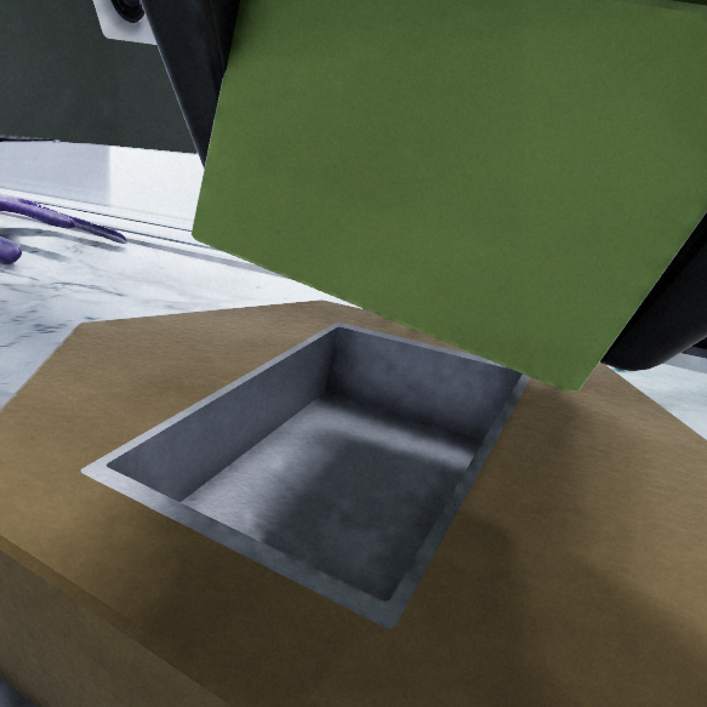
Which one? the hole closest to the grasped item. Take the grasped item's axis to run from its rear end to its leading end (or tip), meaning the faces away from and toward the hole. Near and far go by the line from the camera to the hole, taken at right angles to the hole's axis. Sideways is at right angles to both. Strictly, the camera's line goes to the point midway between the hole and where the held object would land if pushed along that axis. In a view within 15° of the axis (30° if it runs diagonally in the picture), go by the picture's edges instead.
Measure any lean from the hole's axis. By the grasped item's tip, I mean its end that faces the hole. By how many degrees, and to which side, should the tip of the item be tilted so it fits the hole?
10° to the right

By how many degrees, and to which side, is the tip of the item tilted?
10° to the left

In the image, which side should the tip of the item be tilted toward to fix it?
Right

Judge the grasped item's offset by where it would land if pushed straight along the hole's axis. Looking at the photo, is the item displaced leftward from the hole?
No

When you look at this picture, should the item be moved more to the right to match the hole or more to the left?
left
